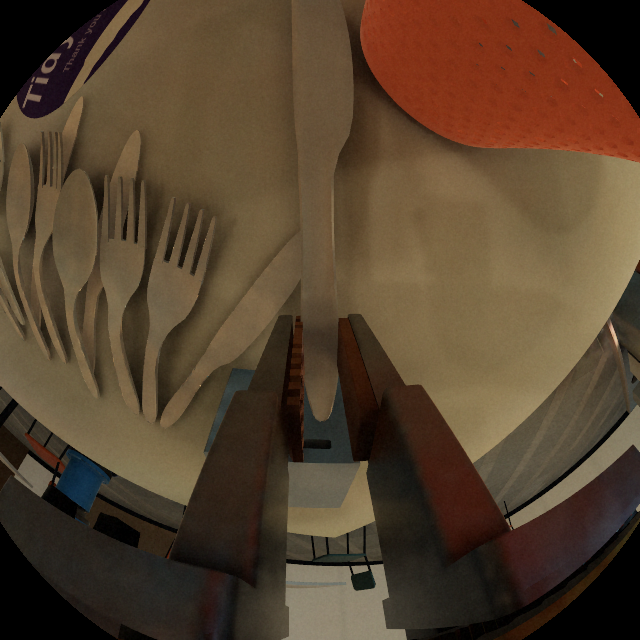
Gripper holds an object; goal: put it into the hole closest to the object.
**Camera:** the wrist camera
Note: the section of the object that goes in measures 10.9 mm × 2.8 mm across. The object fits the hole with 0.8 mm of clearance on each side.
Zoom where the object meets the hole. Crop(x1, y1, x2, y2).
crop(220, 350, 390, 520)
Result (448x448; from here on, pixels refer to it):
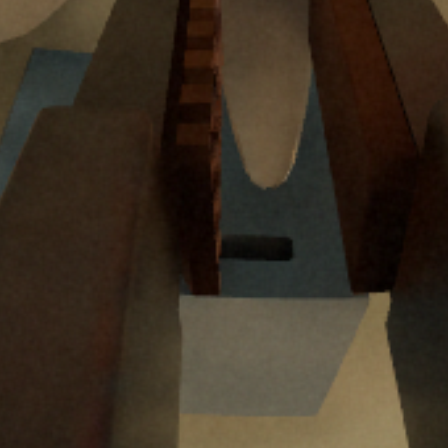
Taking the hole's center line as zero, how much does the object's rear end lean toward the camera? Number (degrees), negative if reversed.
-5
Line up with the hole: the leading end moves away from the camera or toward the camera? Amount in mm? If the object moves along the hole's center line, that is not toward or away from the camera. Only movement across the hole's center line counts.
toward, 3 mm
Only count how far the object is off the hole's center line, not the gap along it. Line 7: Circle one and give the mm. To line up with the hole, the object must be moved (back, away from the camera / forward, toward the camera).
Forward, toward the camera, 3 mm
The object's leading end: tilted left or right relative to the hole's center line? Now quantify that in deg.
right, 7°
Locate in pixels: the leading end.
(268, 182)
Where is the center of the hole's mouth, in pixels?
(249, 247)
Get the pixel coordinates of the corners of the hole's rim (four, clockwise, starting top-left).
(205, 233), (292, 236), (293, 261), (204, 257)
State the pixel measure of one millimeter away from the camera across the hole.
5.6
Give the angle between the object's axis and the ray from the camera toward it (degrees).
44°
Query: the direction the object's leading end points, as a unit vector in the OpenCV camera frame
[0.02, 0.92, 0.40]
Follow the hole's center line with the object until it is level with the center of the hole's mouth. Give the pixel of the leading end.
(261, 230)
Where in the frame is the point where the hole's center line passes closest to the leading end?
(256, 200)
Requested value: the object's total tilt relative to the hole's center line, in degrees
9°
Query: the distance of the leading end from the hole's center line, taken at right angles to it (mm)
4 mm
